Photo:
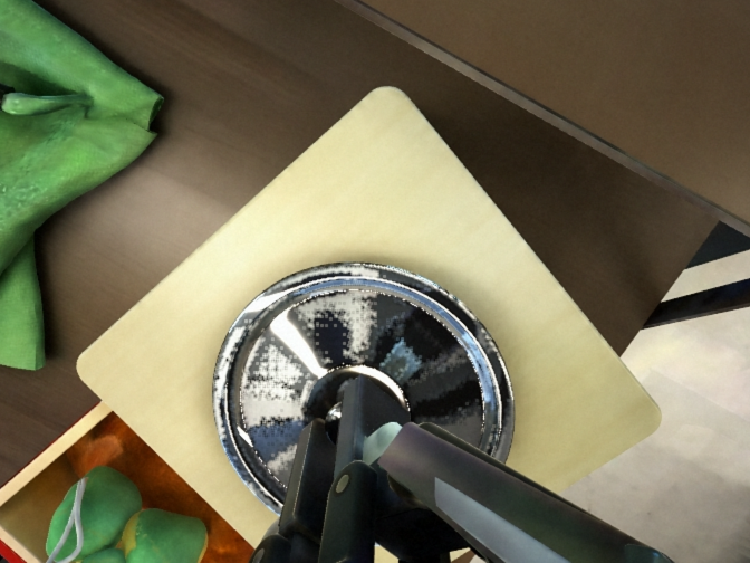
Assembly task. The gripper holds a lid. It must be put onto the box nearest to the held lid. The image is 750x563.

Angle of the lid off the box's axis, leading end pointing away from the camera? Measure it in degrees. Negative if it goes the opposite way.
2
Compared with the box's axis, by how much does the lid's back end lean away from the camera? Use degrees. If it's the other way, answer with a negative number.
-2
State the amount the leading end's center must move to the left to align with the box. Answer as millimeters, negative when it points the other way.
0.1
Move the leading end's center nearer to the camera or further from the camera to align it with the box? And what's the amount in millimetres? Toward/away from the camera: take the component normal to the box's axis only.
further, 0.1 mm
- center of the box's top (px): (361, 394)
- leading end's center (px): (359, 408)
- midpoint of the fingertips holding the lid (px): (355, 420)
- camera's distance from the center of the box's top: 17.2 cm
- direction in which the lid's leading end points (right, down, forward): [0.12, -0.17, 0.98]
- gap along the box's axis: 8.6 mm
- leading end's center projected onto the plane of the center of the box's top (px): (361, 394)
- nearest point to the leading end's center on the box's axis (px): (358, 408)
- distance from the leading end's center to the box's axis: 0.1 mm
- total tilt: 4°
